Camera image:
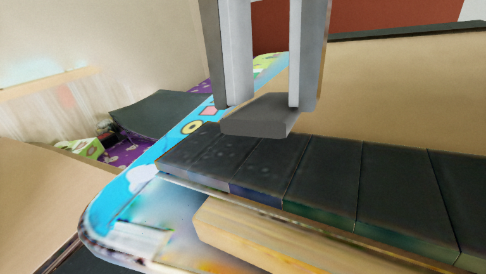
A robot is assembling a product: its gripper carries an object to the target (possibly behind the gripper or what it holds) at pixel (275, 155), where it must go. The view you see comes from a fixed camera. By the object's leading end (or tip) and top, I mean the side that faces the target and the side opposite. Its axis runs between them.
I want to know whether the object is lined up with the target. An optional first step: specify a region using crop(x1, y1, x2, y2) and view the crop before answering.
crop(140, 40, 360, 260)
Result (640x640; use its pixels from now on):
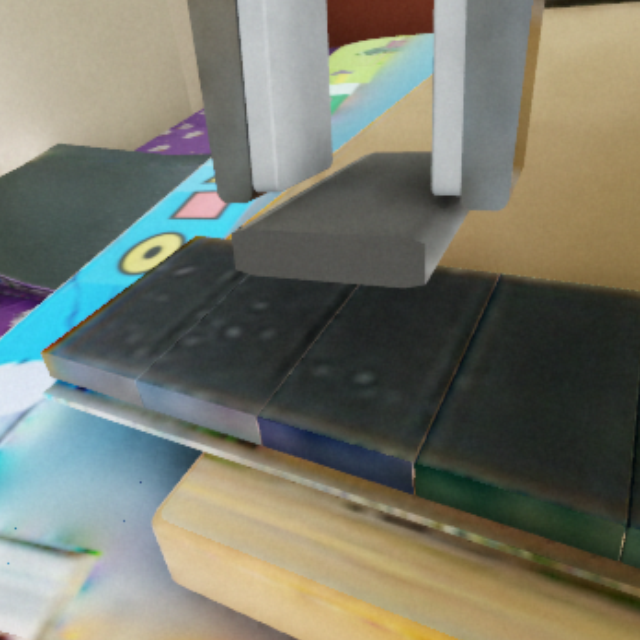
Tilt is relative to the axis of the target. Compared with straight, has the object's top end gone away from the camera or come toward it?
Away
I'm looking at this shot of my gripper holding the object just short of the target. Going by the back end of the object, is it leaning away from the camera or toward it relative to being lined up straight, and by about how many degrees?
Away from the camera, 10°
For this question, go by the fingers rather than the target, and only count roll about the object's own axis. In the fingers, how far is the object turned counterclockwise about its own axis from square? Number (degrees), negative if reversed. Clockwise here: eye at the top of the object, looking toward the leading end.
0
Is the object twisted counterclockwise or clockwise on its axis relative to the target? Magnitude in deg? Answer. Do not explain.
counterclockwise, 6°
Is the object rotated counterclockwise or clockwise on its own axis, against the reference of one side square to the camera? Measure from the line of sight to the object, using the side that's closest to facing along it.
clockwise
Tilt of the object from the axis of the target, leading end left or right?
left
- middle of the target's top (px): (393, 336)
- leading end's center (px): (386, 220)
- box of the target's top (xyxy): [252, 257, 502, 465]
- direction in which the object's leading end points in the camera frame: [0.07, 0.93, 0.36]
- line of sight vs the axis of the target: 54°
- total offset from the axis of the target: 0 mm
